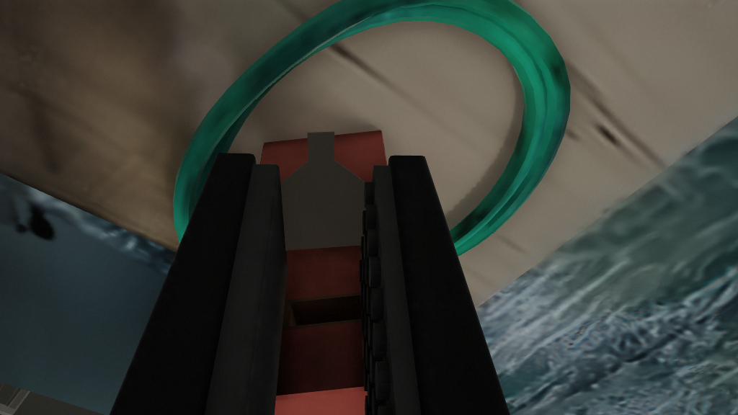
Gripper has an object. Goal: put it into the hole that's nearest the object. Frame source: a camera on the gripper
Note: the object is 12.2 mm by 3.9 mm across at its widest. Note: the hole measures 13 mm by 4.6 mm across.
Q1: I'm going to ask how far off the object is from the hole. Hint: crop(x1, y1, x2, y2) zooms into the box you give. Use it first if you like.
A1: crop(210, 85, 540, 415)
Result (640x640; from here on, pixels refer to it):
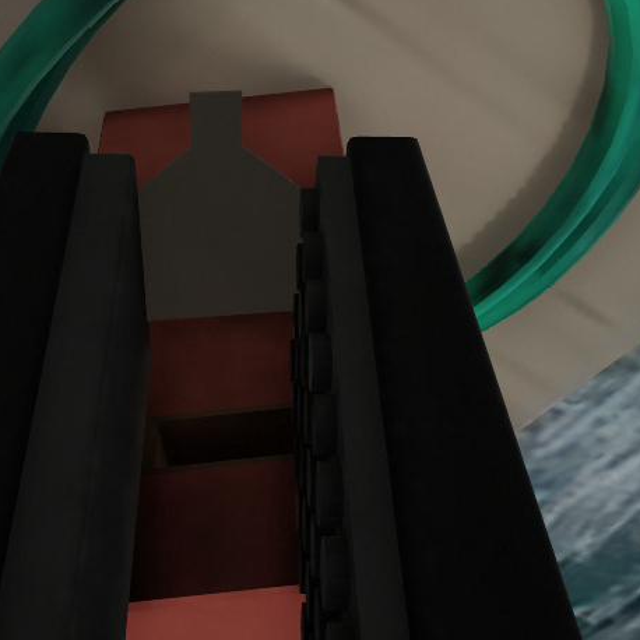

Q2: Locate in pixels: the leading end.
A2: (219, 331)

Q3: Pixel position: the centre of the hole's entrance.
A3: (236, 435)

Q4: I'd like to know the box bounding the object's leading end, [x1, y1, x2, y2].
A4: [133, 307, 307, 358]

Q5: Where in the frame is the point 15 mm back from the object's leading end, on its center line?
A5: (218, 162)

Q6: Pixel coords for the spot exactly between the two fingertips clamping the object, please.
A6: (218, 285)

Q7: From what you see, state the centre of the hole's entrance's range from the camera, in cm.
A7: 7.9 cm

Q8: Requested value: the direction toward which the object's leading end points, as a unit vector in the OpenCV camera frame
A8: [-0.05, 0.76, 0.64]

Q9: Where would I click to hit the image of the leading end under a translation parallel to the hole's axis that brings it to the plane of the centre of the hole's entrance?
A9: (240, 434)

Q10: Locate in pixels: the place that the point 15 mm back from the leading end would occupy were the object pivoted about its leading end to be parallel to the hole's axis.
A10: (185, 161)

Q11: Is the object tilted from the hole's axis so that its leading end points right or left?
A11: left

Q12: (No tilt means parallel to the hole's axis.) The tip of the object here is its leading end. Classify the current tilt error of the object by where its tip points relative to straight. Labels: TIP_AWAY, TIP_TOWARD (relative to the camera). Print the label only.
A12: TIP_AWAY

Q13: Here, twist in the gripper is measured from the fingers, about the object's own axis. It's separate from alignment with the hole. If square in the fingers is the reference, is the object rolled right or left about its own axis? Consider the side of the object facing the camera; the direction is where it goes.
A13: right

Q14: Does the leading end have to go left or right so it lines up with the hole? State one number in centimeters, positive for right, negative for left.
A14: -0.03

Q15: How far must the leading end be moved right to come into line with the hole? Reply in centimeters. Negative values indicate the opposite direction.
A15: -0.03

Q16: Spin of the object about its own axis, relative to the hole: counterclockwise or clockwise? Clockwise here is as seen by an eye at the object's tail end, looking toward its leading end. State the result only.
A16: counterclockwise

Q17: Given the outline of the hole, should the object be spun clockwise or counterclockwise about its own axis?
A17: clockwise
